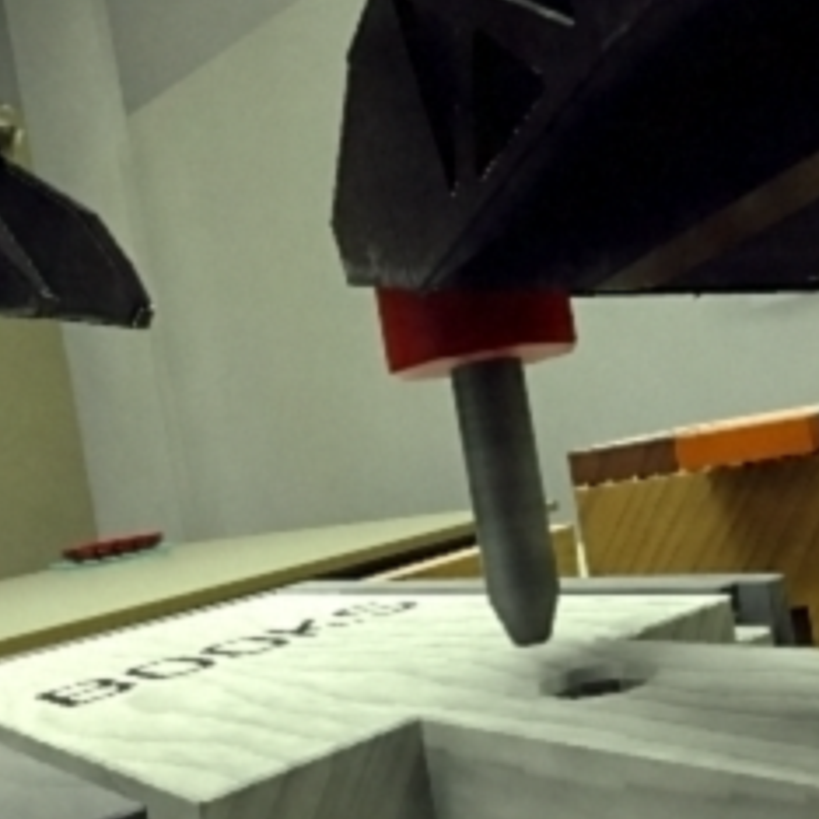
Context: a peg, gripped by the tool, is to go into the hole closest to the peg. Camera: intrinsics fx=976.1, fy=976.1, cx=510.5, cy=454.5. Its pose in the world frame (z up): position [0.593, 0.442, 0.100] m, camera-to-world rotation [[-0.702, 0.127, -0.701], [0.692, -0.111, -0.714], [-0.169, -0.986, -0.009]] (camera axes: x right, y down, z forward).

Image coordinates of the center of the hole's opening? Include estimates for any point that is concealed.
(598, 679)

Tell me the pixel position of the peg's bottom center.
(532, 643)

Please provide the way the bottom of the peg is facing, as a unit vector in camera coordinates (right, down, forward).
[0.17, 0.99, -0.02]

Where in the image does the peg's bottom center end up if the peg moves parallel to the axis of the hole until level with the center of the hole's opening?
(537, 671)

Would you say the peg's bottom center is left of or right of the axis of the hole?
Left

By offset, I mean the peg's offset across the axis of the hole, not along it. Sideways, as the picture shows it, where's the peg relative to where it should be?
Too far left

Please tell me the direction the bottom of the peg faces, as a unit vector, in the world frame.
[0.02, 0.02, -1.00]

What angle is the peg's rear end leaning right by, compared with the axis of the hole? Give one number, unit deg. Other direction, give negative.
0

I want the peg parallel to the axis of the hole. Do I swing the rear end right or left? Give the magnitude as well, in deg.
0 deg

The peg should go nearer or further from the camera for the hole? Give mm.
Nearer, 6 mm.

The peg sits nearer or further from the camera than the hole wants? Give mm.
Further, 6 mm.

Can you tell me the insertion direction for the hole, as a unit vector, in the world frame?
[0.00, 0.00, -1.00]
